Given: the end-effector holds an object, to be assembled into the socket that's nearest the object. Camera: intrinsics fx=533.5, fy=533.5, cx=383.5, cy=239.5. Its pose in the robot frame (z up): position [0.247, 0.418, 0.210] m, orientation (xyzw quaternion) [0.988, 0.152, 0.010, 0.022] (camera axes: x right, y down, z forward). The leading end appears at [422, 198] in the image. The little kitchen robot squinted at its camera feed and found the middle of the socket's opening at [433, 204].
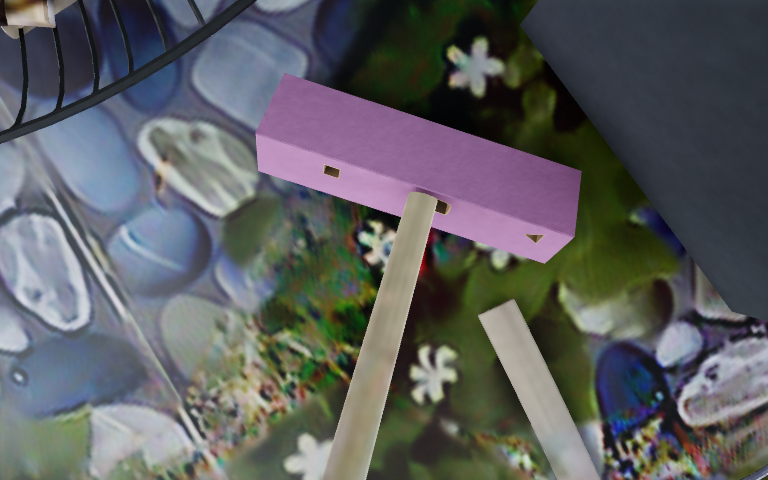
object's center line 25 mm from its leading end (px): [406, 256]
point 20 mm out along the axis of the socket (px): [420, 255]
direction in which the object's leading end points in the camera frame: [0.24, -0.75, 0.62]
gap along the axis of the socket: 2 mm
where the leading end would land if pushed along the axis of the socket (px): [424, 193]
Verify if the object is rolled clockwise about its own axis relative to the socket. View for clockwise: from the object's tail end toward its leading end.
no
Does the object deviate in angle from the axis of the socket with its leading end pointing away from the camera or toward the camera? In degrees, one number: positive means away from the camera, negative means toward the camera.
11
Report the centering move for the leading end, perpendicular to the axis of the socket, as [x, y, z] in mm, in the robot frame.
[4.6, -2.3, -4.1]
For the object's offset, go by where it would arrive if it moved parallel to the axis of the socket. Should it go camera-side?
No.
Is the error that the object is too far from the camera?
No
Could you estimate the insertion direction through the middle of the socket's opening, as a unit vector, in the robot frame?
[0.00, 0.87, -0.50]
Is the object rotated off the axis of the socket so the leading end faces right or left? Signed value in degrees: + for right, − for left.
0
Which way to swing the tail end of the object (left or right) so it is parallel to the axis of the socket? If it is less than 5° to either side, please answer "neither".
neither
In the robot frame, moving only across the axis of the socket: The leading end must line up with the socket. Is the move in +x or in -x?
+x
